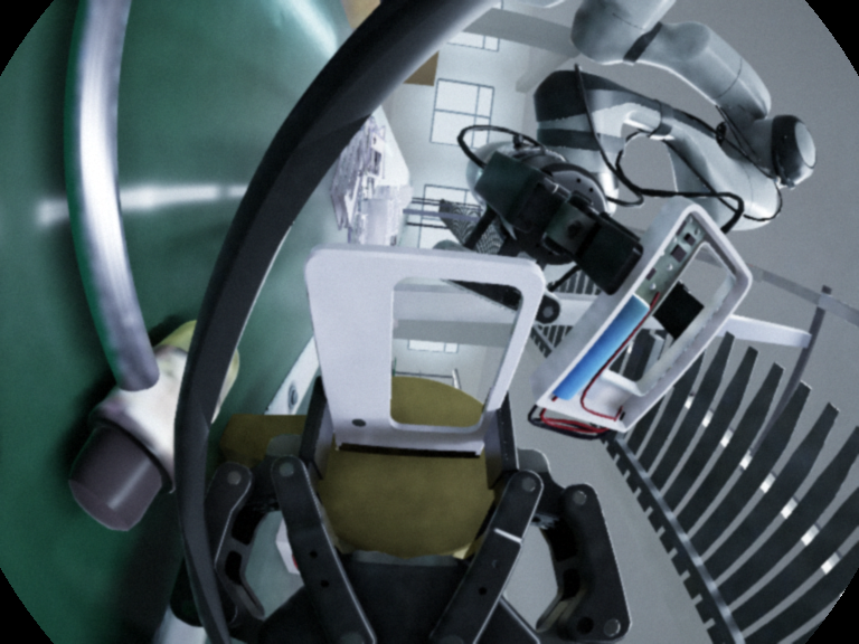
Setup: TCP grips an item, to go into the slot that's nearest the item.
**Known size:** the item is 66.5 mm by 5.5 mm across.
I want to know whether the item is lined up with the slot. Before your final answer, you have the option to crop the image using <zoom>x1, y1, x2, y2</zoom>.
<zoom>280, 190, 600, 510</zoom>
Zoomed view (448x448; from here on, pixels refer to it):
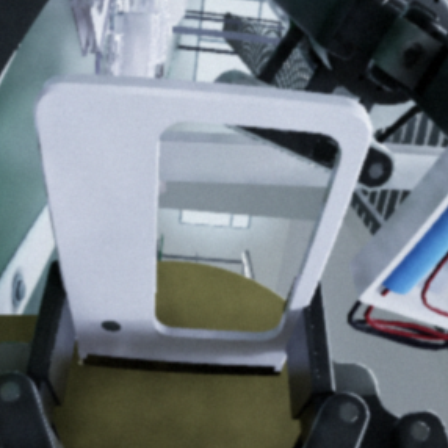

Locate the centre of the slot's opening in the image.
[180, 365]

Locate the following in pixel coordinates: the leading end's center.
[180, 360]

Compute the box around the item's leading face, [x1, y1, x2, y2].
[79, 345, 280, 370]

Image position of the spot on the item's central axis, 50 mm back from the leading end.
[190, 262]

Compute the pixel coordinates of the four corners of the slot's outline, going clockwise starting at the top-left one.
[81, 349], [278, 360], [280, 375], [78, 364]

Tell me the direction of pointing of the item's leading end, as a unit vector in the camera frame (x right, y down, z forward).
[-0.09, 0.77, 0.64]

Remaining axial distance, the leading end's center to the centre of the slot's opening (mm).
3.1 mm

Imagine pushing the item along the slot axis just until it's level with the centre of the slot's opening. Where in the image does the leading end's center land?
[180, 365]

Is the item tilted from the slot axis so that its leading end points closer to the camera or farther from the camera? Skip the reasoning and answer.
Farther

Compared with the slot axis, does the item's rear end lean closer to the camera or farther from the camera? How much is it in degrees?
Closer, 7°

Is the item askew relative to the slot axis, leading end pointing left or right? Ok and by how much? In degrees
Right, 1°

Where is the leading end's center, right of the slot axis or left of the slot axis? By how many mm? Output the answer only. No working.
Left, 0.1 mm

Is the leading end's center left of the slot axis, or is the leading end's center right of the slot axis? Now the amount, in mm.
Left, 0.1 mm

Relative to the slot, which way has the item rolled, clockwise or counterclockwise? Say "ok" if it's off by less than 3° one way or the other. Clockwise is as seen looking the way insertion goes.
ok
